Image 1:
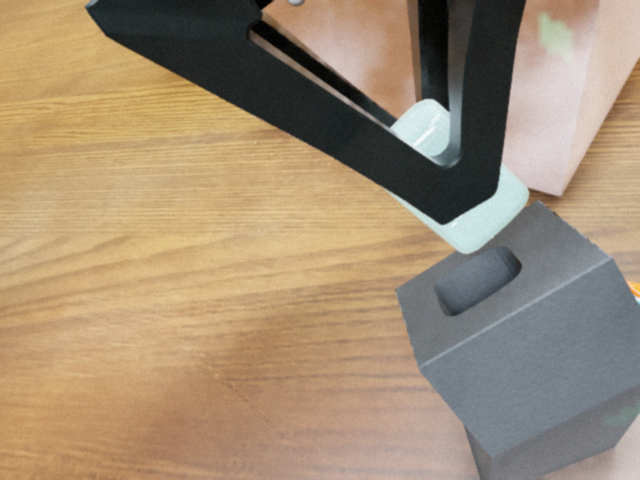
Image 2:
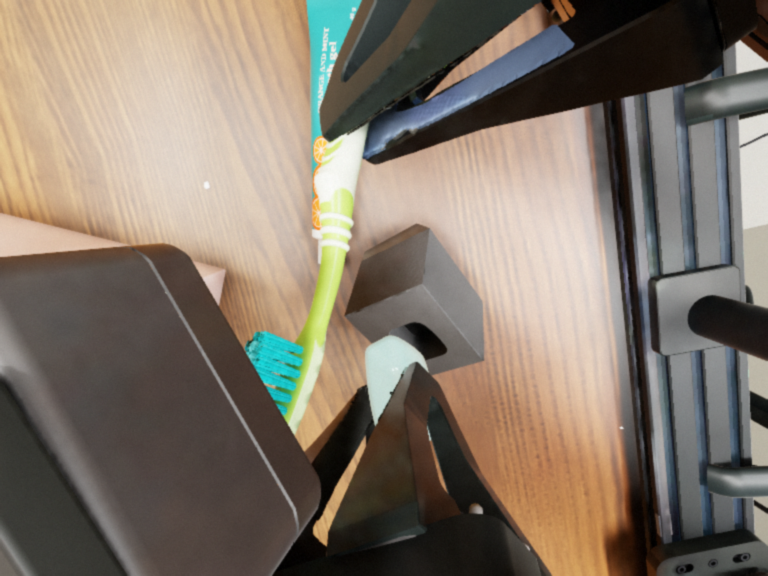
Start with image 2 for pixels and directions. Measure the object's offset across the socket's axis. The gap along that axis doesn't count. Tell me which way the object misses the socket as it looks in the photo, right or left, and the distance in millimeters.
Left, 9.3 millimeters

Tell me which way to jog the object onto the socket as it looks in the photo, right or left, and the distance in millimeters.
Right, 9.3 millimeters

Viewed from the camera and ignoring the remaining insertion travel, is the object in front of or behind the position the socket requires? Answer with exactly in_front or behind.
in_front

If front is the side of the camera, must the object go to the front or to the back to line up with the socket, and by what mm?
To the back, 8.0 mm.

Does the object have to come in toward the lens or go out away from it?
out

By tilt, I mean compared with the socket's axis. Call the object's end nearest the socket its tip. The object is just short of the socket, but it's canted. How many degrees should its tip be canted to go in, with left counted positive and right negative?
-16°

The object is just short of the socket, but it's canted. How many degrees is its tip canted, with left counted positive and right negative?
+16°

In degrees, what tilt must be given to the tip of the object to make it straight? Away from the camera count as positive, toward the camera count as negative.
+2°
